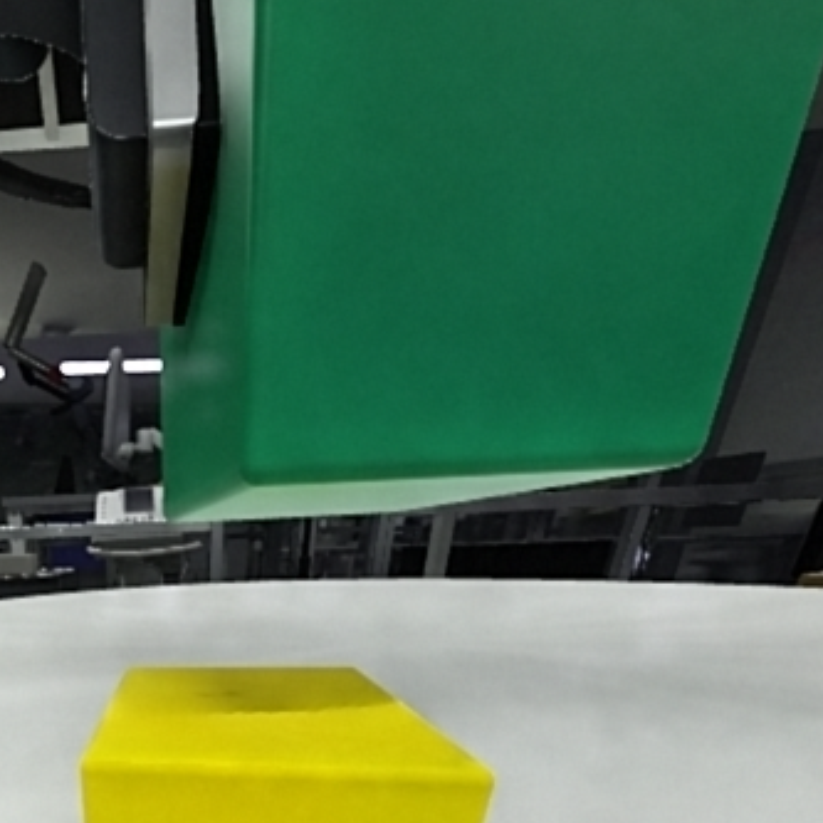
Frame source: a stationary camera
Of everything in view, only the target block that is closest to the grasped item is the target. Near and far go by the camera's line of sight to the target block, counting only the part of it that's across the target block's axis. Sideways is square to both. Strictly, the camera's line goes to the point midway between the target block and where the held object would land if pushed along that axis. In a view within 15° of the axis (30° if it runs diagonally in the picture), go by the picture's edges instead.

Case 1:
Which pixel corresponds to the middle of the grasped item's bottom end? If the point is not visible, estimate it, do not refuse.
(349, 503)

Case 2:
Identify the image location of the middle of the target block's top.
(250, 700)

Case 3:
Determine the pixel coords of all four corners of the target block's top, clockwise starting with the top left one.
(125, 665), (357, 664), (507, 772), (75, 758)

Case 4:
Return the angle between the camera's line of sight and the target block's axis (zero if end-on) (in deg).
72 degrees

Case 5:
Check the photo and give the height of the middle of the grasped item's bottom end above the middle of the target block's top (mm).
30.1 mm

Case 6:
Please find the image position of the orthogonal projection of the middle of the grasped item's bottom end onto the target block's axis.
(262, 505)

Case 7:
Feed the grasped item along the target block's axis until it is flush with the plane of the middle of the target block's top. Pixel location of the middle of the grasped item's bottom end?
(327, 690)

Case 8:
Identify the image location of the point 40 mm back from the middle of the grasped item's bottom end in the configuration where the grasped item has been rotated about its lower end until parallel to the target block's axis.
(391, 153)

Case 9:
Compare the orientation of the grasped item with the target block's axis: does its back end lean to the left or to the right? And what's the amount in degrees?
Left, 1 degree

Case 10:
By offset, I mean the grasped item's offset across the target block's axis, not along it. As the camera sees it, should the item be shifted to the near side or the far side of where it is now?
the near side

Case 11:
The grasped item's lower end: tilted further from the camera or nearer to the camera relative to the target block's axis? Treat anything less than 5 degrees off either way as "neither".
neither

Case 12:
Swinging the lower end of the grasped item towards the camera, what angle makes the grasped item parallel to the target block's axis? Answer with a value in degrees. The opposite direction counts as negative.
-1

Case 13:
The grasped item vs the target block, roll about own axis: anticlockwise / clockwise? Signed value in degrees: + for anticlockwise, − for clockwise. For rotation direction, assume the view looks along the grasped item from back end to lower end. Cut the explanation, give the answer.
13

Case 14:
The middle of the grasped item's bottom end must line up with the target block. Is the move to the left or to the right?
Left

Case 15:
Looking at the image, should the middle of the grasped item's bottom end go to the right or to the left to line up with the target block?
Left

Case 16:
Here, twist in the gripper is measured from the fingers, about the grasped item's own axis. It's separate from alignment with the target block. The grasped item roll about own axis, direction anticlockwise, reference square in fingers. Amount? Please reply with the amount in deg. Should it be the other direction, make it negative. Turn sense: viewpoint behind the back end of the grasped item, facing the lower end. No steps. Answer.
5

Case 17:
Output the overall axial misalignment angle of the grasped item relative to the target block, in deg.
1 degree
